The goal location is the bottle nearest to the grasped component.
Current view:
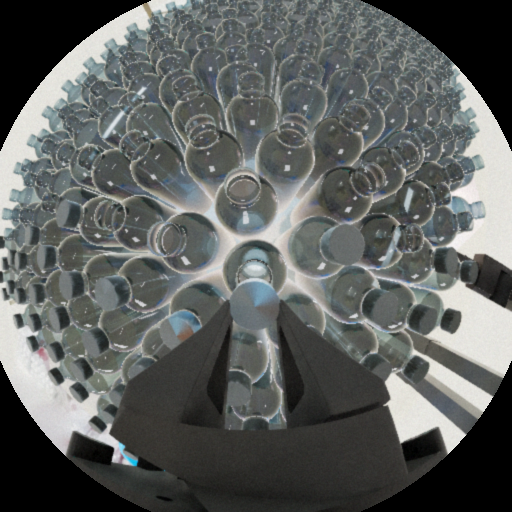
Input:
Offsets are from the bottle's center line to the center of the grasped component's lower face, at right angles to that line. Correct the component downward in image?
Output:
No
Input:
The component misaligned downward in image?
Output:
Yes
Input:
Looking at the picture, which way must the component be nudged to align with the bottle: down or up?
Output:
Up
